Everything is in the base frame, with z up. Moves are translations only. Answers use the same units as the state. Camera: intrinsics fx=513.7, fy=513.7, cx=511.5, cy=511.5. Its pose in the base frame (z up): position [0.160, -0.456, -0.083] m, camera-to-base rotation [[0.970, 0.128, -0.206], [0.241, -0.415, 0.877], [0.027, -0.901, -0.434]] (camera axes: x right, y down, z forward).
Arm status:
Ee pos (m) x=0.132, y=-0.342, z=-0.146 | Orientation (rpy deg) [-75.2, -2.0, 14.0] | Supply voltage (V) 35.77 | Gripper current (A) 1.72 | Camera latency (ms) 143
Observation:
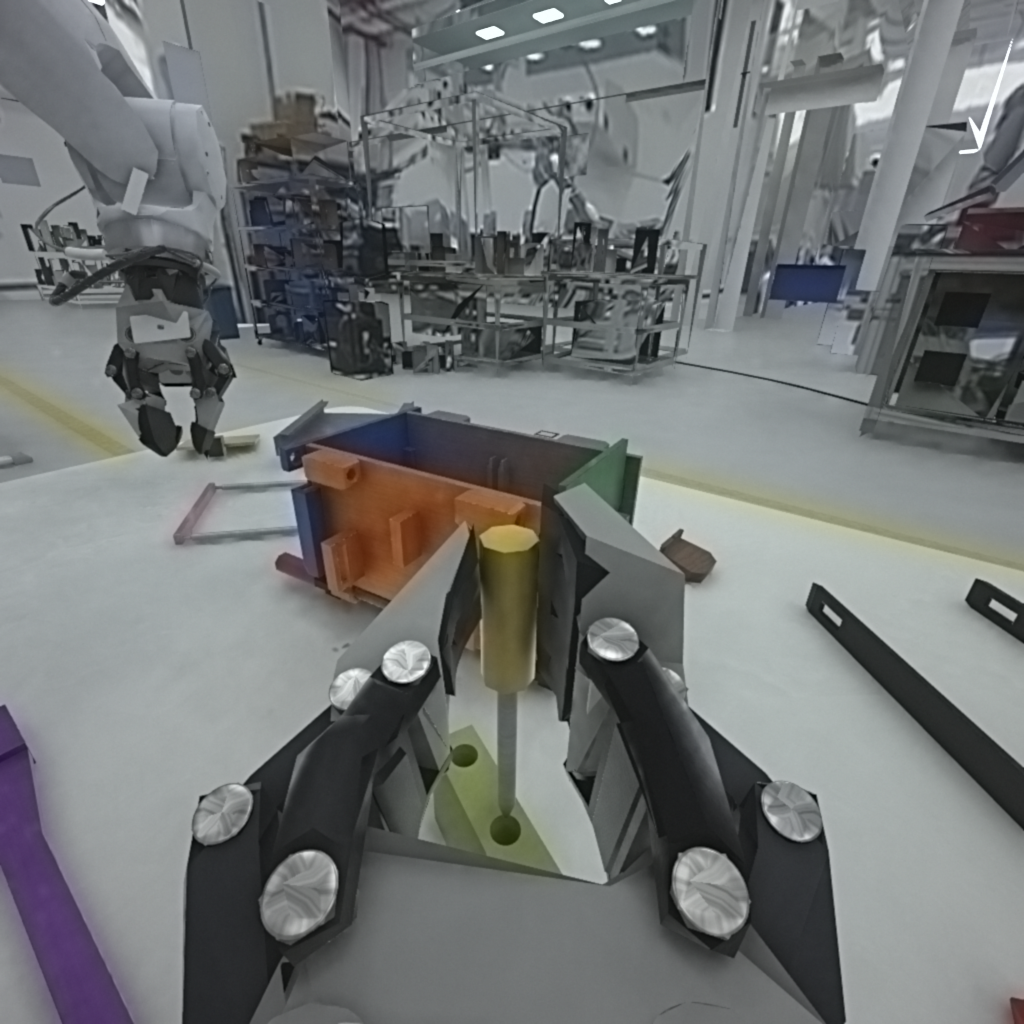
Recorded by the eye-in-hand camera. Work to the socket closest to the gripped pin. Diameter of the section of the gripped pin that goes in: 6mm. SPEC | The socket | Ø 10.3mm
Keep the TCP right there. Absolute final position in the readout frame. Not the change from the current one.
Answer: x=0.132, y=-0.342, z=-0.146

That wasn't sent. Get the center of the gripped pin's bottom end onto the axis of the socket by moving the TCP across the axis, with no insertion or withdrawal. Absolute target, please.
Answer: x=0.133, y=-0.346, z=-0.146
